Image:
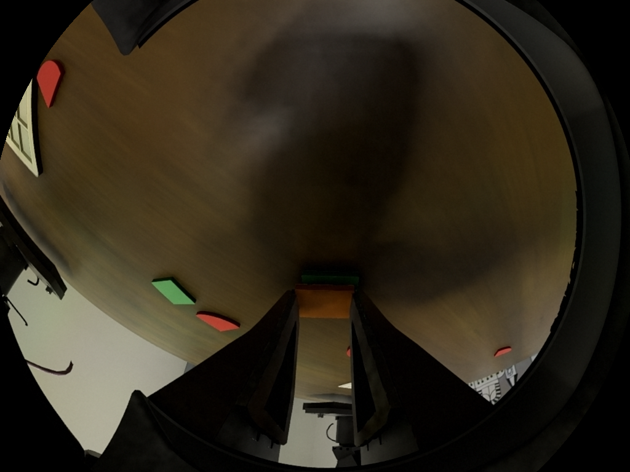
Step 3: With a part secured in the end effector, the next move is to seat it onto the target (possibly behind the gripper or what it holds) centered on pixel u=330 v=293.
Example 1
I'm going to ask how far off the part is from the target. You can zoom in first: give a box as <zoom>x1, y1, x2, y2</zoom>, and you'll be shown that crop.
<zoom>250, 240, 390, 380</zoom>
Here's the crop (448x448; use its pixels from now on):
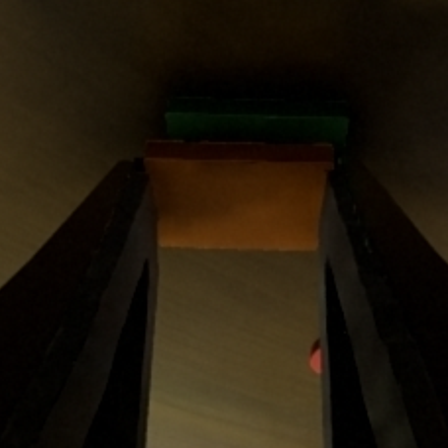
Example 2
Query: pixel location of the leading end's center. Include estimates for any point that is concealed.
[238, 190]
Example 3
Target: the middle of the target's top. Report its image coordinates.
[256, 169]
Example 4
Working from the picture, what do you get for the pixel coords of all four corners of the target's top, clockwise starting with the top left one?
[164, 113], [350, 118], [334, 215], [178, 210]
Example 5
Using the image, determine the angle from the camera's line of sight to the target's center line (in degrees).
56 deg
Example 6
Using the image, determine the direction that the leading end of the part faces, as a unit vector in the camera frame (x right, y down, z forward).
[0.06, -0.67, 0.74]
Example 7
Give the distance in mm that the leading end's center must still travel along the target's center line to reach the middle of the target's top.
3.2 mm
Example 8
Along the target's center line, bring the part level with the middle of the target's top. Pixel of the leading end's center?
[240, 172]
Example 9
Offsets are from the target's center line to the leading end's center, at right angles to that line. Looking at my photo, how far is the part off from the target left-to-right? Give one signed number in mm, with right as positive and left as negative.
-2.4 mm
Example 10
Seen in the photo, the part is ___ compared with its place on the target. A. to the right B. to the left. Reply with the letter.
B
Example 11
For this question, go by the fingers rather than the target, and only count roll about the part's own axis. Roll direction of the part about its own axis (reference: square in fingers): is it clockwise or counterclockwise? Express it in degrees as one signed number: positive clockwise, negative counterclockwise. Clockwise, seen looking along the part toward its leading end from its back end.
0
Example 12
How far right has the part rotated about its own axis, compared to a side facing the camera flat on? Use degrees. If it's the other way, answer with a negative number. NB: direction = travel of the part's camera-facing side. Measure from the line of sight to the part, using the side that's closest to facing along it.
-1
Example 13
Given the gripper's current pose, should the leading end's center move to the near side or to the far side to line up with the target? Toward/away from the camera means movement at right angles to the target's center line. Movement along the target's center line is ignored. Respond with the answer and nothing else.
near side
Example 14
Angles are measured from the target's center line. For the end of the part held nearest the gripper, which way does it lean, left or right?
right
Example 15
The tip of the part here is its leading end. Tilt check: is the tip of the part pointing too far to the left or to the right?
left
